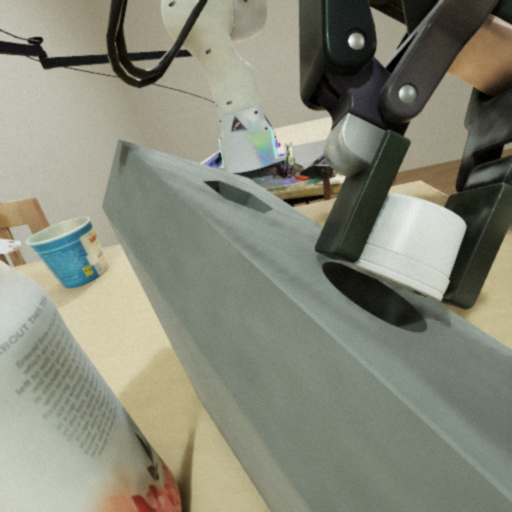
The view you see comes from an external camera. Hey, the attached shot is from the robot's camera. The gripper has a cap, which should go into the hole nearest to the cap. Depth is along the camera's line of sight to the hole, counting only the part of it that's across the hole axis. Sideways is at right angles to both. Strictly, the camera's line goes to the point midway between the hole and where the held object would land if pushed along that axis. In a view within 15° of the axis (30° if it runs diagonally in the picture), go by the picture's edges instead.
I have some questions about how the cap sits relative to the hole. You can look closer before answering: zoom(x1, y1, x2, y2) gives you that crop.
zoom(280, 140, 490, 350)
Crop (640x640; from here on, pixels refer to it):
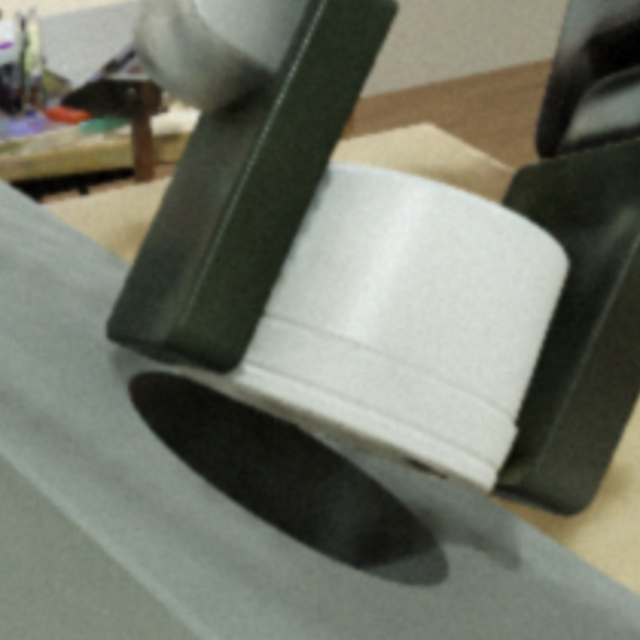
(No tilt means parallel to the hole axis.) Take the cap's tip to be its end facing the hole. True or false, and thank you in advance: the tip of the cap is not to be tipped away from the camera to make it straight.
False
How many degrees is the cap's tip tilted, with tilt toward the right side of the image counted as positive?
10°
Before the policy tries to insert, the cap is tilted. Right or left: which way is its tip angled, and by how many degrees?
Right, 10 degrees
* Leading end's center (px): (315, 425)
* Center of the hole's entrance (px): (282, 465)
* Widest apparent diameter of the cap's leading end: 349 px
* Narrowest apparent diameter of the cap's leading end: 18 px
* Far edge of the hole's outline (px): (305, 431)
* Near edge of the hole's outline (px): (249, 512)
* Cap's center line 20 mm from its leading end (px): (395, 248)
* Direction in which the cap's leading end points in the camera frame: [-0.39, 0.92, 0.04]
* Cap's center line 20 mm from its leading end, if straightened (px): (432, 256)
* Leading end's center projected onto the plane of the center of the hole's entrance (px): (286, 467)
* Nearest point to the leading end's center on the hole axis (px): (311, 423)
